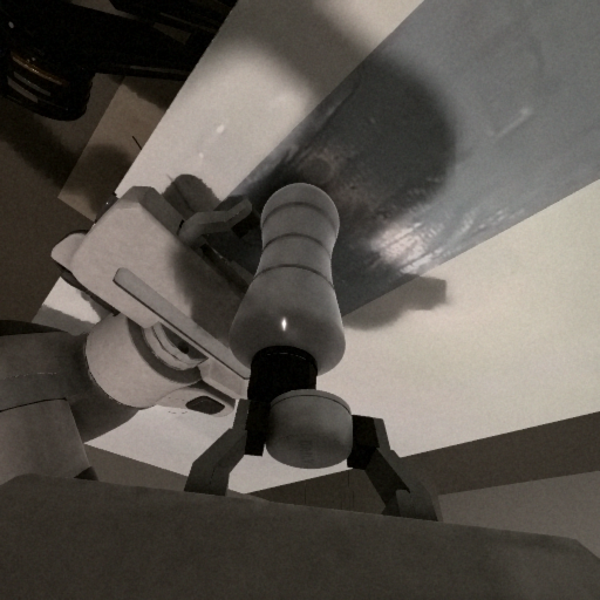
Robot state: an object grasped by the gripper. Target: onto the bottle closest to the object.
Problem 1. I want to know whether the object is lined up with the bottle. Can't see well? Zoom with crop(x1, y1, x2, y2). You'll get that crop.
crop(160, 300, 390, 530)
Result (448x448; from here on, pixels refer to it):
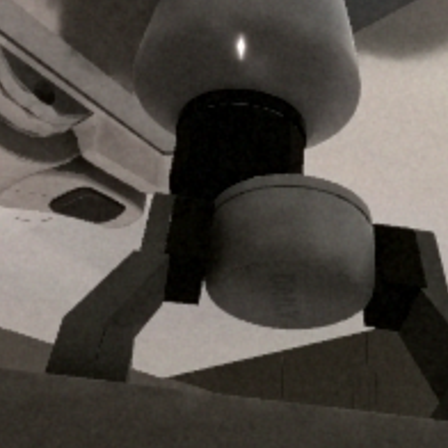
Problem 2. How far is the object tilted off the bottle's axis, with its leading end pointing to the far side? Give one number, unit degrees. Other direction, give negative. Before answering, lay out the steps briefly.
If it were straight, the object would be seen about 64° from end-on
It's seen about 59° from end-on
Its back end leans 64 - 59 = 5° to the near side, so its leading end points to the far side
Answer: +5
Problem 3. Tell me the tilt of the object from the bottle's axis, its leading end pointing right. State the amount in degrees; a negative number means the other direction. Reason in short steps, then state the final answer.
Leading end at (290, 220)
10 mm back along its center line: (289, 259)
If it were straight, that would be at (288, 261)
The difference has a component of 0.4 px right
At about 4.25 px/mm, that's 0.4 / 4.25 = 0.1 mm
Its back end leans asin(0.1 / 10) = 1° that way, so its leading end points left
Answer: -1
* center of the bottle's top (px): (235, 192)
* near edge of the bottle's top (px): (235, 156)
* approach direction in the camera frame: [0.06, -0.70, 0.71]
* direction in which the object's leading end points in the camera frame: [0.04, -0.64, 0.77]
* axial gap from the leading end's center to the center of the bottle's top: 6.0 mm
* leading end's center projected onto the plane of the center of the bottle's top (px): (290, 197)
